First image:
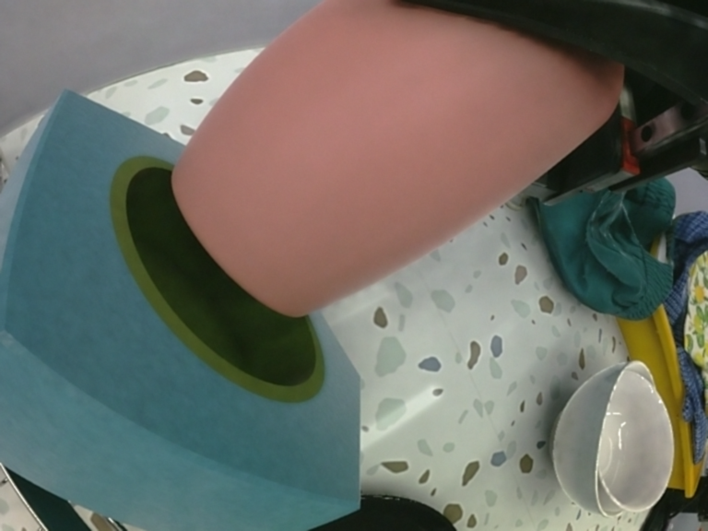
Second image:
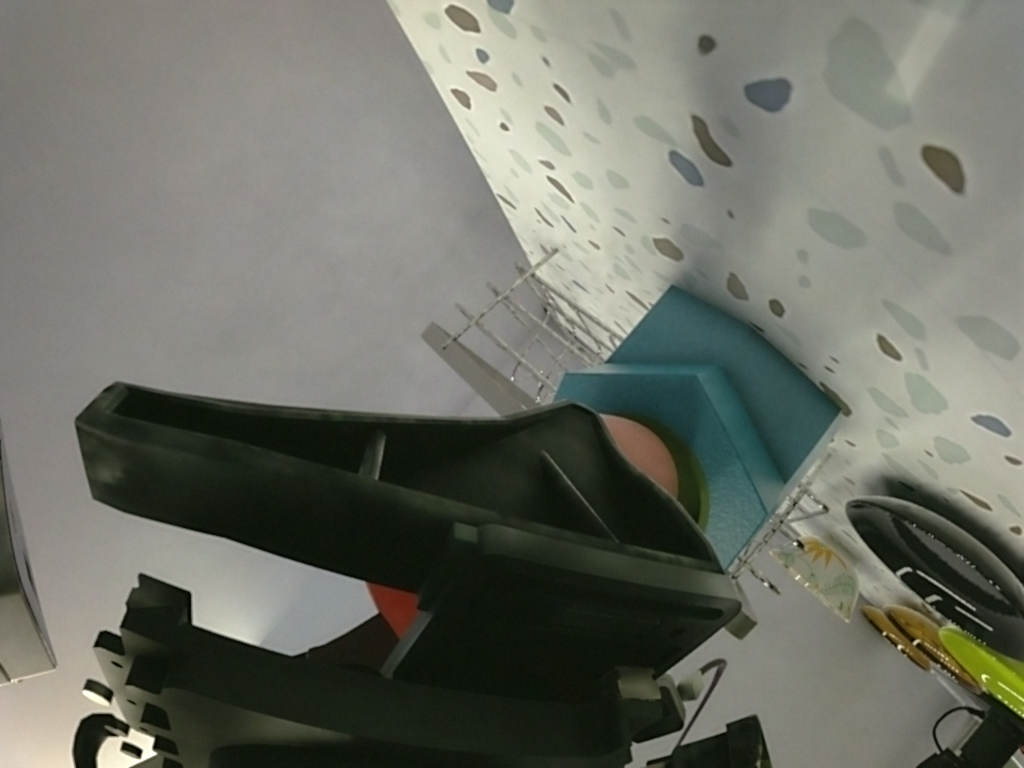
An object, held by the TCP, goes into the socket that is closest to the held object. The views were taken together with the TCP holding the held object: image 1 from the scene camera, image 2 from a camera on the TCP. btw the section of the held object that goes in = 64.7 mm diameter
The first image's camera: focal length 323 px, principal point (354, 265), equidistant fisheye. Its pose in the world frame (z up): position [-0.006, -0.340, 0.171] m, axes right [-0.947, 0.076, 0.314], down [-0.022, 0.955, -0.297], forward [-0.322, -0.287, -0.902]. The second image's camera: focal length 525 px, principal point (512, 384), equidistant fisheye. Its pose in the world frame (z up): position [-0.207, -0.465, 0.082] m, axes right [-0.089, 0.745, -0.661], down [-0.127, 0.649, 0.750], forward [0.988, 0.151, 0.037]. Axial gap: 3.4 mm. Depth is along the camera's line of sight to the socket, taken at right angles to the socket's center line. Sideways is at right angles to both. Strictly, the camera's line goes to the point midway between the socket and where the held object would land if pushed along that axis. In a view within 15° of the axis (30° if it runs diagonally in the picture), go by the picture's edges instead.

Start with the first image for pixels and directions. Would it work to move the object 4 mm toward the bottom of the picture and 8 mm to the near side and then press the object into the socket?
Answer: Yes. It's already straight, so go ahead.
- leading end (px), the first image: (240, 240)
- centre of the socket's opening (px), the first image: (233, 267)
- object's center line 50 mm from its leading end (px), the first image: (386, 121)
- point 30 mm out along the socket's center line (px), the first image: (328, 189)
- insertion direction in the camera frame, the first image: [-0.80, 0.60, 0.07]
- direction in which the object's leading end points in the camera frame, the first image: [-0.77, 0.63, 0.05]
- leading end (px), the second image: (622, 479)
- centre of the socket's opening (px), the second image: (629, 496)
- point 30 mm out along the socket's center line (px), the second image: (593, 520)
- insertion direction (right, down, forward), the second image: [0.63, -0.14, 0.76]
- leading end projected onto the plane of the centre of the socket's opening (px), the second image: (626, 477)
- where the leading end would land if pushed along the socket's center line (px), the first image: (231, 248)
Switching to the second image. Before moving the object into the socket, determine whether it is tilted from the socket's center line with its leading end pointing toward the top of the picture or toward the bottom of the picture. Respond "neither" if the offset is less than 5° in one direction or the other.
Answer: neither
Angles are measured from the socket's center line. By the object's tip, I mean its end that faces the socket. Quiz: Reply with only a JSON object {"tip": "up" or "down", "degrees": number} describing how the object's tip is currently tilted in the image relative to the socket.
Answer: {"tip": "down", "degrees": 2.4}
